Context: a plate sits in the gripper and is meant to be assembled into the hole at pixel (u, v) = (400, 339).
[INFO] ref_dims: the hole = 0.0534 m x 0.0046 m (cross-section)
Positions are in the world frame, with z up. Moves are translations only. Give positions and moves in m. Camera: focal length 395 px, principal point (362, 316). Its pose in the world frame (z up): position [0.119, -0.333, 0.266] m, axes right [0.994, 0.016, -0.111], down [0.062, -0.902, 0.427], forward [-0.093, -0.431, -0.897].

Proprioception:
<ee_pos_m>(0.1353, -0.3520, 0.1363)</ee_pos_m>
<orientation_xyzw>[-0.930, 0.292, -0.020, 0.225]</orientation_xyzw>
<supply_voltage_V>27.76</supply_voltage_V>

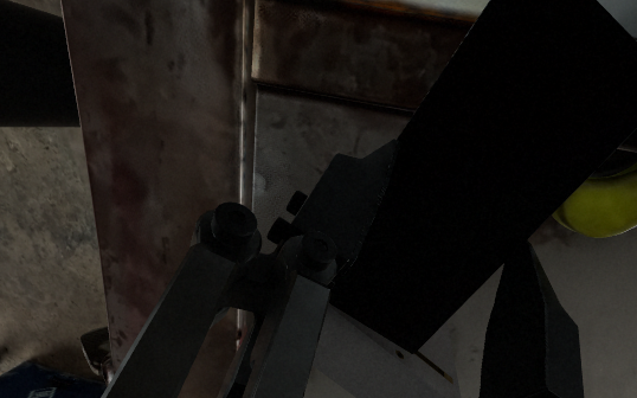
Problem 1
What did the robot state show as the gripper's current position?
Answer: (0.1353, -0.3520, 0.1363)
